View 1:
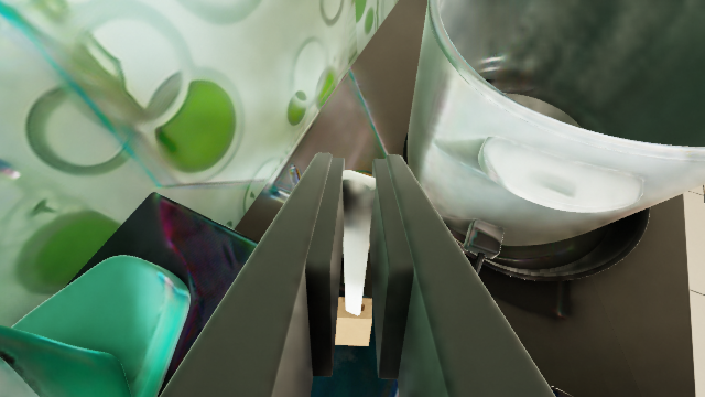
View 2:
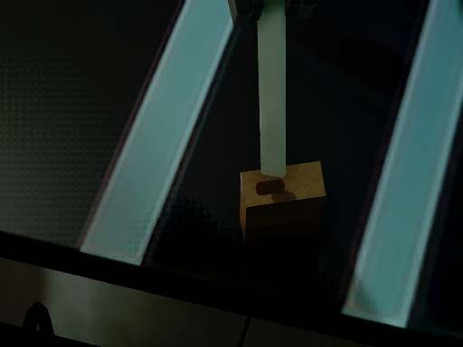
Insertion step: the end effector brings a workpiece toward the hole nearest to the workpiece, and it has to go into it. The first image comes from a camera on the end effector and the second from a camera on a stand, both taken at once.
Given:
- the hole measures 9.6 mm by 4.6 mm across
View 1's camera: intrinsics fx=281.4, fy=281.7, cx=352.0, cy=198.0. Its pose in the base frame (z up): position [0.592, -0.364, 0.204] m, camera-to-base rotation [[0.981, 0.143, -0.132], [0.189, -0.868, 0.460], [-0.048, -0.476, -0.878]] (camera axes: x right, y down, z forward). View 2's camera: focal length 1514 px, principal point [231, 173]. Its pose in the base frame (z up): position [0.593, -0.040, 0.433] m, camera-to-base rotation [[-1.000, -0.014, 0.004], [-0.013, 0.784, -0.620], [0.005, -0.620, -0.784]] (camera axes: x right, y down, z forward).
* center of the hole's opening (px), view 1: [355, 306]
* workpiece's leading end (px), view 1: [352, 310]
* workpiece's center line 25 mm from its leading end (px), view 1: [353, 296]
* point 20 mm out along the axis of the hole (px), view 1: [357, 285]
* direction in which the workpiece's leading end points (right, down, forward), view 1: [-0.01, 0.58, 0.81]
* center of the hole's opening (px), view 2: [270, 187]
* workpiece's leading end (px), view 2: [273, 172]
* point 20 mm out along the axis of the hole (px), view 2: [271, 171]
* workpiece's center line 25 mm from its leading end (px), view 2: [272, 131]
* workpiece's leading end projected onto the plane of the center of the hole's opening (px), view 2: [273, 174]
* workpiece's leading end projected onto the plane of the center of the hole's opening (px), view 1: [352, 313]
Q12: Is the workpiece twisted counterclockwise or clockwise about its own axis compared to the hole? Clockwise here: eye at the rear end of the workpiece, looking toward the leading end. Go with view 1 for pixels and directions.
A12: clockwise
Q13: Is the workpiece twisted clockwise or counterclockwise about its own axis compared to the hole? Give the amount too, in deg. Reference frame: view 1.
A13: 20 degrees clockwise
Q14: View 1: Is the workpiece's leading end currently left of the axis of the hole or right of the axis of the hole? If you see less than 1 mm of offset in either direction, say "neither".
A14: left
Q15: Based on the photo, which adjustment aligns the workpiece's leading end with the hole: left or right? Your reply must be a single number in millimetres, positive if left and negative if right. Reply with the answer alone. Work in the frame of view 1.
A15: -1.4
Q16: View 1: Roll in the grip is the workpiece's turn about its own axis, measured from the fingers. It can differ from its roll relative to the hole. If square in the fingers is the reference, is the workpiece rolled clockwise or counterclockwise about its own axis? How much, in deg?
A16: 21 degrees clockwise
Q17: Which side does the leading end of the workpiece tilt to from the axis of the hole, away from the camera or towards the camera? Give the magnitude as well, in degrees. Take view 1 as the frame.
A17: 15 degrees away
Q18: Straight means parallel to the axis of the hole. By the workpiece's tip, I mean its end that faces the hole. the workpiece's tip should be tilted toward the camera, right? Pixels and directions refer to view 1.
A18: yes
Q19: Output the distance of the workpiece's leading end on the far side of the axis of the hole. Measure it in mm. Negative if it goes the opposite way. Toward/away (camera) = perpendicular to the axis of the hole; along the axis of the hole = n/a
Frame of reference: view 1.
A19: -4.1
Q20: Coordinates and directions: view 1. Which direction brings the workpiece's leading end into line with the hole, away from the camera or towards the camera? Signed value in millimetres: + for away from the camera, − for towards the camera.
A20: 4.1
